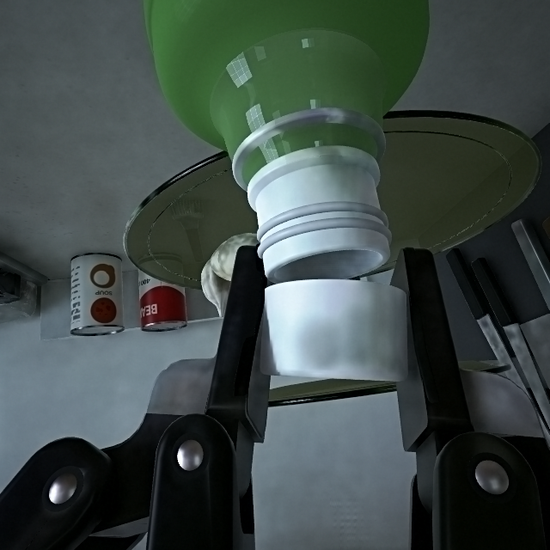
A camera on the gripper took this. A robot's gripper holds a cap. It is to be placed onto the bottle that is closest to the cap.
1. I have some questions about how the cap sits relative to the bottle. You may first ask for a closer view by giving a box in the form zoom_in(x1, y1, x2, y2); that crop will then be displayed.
zoom_in(230, 210, 450, 430)
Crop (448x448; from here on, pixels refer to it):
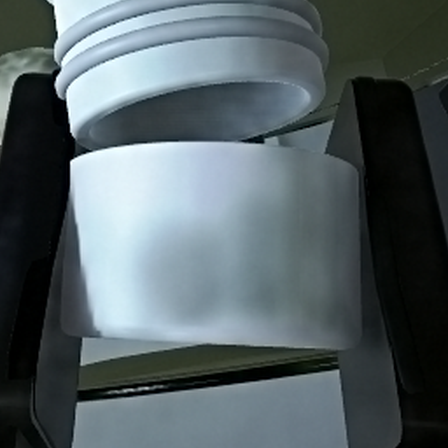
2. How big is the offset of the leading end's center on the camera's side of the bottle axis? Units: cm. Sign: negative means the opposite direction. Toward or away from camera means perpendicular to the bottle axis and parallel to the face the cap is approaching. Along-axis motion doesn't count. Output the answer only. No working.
-0.4
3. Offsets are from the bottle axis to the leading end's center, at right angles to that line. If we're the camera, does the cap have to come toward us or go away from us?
toward us
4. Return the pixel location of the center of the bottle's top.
[197, 122]
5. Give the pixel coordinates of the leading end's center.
[207, 174]
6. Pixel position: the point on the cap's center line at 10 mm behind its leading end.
[206, 271]
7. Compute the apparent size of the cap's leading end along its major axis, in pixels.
293 px
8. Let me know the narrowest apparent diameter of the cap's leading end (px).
59 px
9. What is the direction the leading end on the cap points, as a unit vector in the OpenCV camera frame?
[0.05, -0.97, 0.25]
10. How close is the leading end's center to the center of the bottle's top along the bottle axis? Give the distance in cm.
0.5 cm
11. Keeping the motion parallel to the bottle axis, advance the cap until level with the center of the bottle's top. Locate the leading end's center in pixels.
[199, 132]
